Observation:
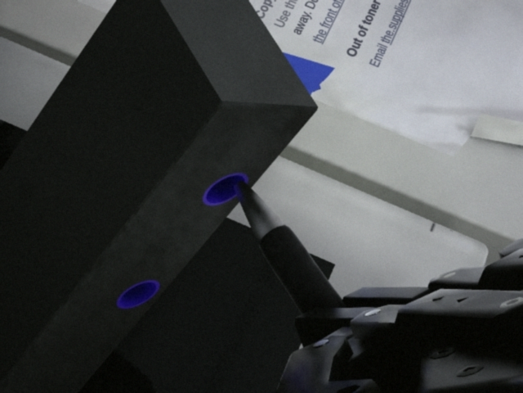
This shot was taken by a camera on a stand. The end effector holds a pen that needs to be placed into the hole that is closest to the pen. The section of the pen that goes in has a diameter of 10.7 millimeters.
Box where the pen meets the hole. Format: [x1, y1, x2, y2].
[130, 120, 310, 300]
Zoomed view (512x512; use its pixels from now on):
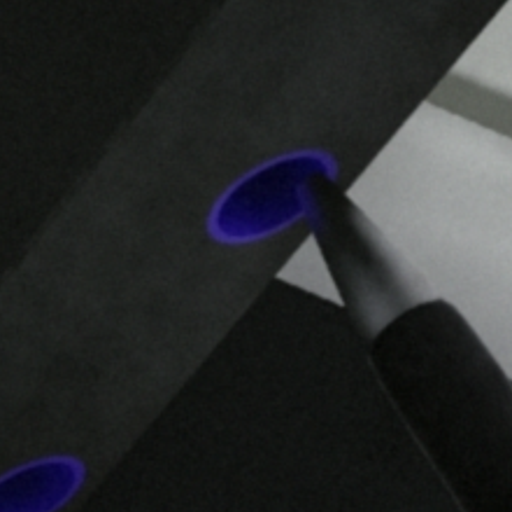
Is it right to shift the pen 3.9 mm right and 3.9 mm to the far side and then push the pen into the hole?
No. That move goes the wrong way. Tilt the pen's back end 2.9 degrees left, pivoting on its leading end. Shift the pen 3.9 mm left and 3.9 mm to the far side. Then push it straight in.
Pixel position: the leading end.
[310, 183]
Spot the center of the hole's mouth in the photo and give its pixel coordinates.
[272, 197]
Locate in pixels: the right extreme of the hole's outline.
[325, 165]
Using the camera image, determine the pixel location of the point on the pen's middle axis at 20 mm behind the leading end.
[415, 339]
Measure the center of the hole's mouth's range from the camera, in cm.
37.4 cm
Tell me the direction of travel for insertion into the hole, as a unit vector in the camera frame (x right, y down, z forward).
[-0.46, -0.77, 0.44]
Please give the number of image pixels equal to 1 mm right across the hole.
10.0
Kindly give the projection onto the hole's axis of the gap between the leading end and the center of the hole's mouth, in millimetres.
2.8
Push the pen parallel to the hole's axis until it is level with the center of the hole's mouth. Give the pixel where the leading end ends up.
[297, 161]
